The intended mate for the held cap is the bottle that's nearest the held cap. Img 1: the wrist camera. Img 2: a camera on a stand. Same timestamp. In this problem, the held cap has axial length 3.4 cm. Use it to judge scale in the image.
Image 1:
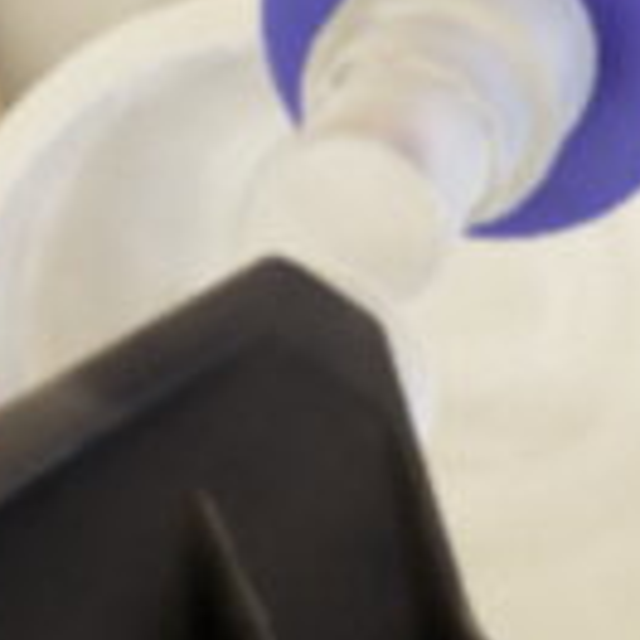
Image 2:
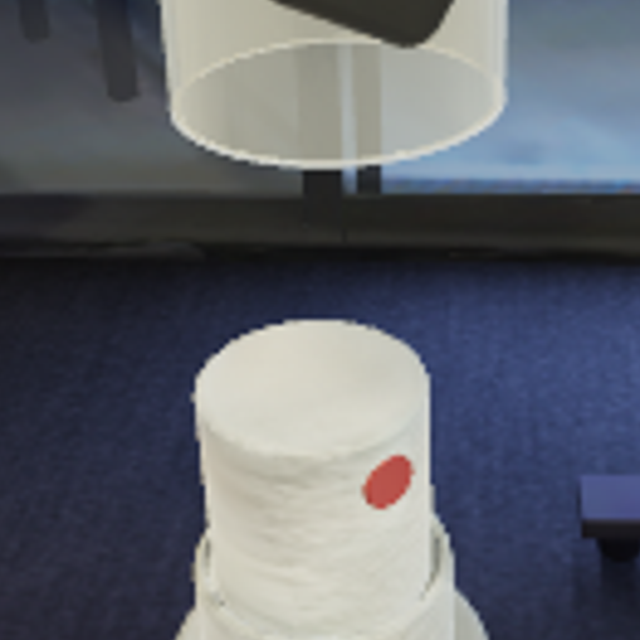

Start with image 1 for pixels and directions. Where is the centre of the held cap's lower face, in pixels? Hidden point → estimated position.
(302, 375)
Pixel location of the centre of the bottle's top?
(352, 228)
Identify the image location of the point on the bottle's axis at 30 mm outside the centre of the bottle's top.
(248, 390)
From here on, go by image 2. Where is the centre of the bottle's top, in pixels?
(311, 377)
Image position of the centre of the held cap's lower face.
(337, 97)
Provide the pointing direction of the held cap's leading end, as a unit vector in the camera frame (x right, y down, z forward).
[0.04, 0.87, 0.50]
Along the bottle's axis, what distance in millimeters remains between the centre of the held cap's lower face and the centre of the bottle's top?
21.6 mm
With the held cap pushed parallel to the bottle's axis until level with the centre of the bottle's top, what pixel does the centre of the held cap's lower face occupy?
(352, 364)
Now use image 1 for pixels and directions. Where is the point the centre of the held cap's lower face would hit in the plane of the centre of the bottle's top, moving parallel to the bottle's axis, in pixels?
(371, 260)
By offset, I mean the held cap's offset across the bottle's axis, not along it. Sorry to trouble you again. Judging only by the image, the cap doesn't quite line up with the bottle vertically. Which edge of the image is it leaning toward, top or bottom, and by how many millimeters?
Bottom, 2.9 mm
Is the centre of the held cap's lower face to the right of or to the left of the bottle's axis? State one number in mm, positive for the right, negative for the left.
1.8
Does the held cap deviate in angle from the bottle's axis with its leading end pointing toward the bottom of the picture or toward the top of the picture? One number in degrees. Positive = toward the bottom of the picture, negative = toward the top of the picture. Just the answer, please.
-1
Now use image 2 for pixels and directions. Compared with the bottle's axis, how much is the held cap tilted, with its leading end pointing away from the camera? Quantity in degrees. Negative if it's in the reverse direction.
0
